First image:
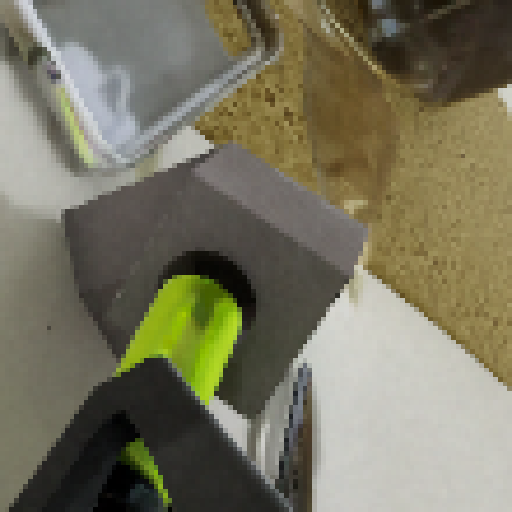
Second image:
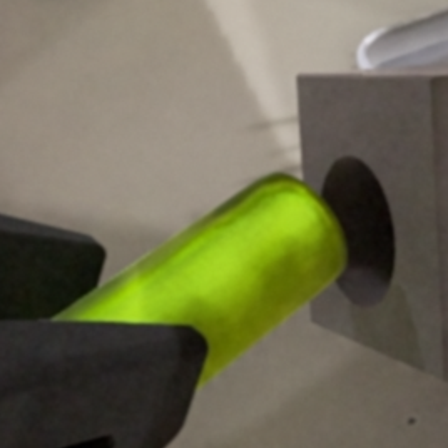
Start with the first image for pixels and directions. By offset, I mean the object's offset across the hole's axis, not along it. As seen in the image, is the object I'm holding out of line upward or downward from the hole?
upward

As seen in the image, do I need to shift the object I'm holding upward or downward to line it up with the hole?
downward

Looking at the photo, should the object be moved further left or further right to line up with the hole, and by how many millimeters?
Further left, 1.4 mm

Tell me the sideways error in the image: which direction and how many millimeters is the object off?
Right, 1.4 mm

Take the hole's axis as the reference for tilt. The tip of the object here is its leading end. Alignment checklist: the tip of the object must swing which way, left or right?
left

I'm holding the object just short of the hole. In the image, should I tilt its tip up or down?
Down

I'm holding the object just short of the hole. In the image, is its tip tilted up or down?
Up
